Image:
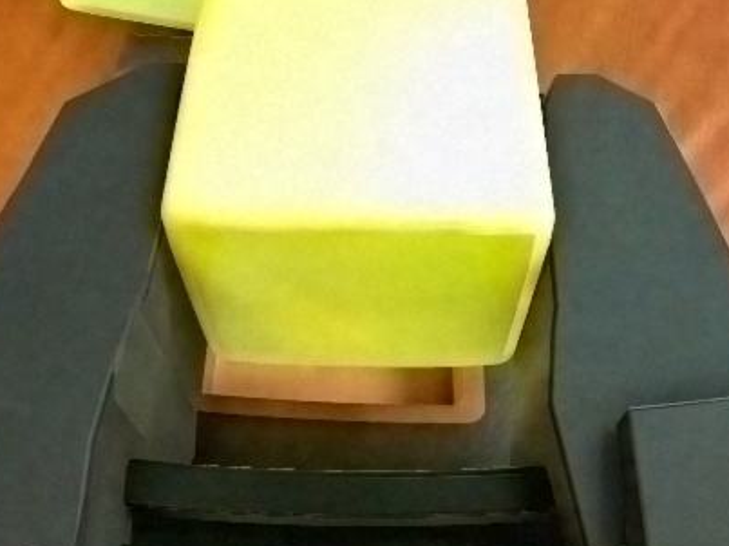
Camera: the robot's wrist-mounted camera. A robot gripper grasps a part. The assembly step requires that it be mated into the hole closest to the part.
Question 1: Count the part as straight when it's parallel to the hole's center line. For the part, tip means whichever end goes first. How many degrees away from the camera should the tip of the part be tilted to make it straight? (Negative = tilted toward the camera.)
-5°
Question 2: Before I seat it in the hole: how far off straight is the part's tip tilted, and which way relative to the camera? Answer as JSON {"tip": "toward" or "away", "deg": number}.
{"tip": "away", "deg": 5}
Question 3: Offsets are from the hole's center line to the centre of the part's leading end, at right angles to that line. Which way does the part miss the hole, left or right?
right
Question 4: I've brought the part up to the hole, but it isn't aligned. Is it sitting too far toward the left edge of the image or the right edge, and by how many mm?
The right edge, 4.4 mm
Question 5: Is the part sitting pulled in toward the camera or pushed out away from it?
Pulled in toward the camera, 6.2 mm.
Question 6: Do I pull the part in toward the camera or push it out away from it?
Push it out away from the camera, 6.2 mm.
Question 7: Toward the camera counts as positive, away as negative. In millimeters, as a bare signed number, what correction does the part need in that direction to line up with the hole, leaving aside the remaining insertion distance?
-6.2
